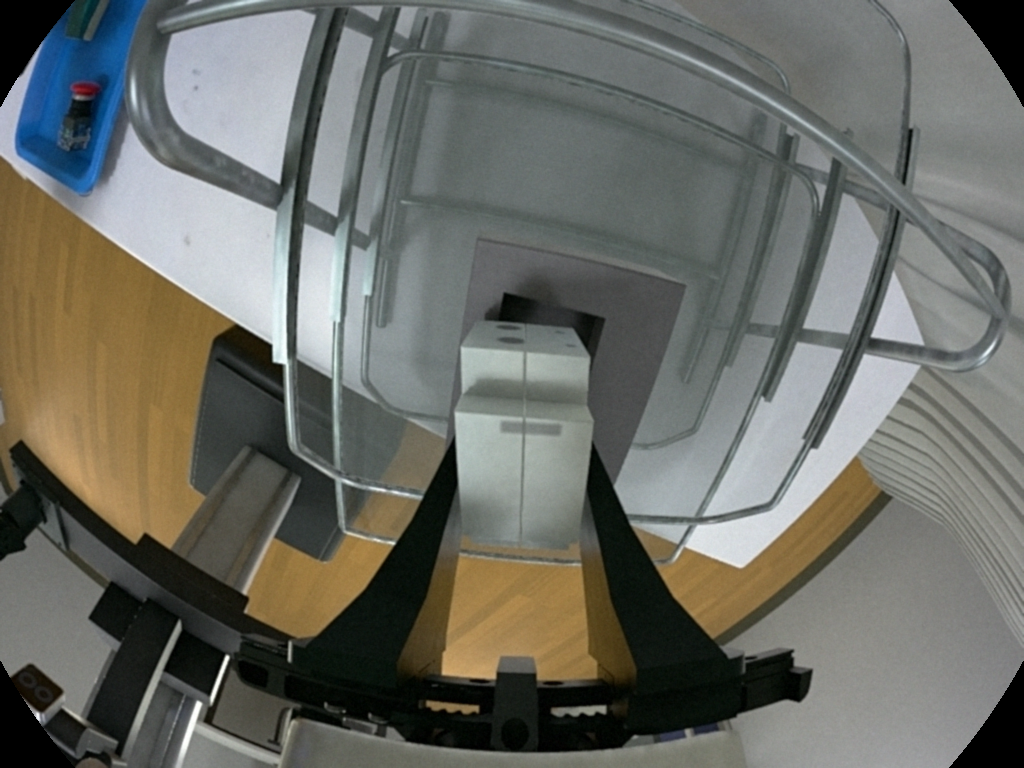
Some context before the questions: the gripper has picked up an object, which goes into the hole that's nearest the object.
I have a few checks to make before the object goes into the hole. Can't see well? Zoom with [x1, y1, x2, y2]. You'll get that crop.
[320, 220, 720, 620]
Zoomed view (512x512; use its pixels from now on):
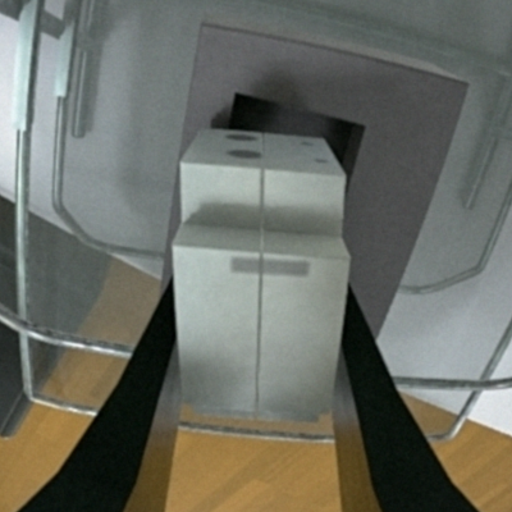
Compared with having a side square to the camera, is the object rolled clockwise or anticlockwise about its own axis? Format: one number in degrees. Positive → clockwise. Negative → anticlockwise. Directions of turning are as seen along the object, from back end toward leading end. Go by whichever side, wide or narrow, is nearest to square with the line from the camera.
0.7
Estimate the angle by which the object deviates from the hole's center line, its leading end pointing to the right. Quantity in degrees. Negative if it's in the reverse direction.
3.8
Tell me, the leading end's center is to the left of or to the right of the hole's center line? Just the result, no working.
Left
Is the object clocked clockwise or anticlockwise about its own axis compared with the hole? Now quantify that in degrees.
10.3° anticlockwise
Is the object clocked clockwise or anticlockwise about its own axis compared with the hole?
Anticlockwise
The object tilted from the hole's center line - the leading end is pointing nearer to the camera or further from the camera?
Further
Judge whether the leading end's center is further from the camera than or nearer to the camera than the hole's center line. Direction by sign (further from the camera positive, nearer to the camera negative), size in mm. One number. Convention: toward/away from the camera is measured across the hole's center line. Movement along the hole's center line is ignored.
2
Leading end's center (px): (260,246)
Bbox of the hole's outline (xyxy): [193, 92, 368, 330]
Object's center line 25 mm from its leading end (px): (259,293)
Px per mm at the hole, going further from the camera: 3.0
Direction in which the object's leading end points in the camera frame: [0.03, -0.40, 0.92]
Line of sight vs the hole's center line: 28.6°
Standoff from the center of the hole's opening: 7 mm
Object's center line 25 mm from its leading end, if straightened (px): (267,297)
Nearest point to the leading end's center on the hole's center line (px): (276,237)
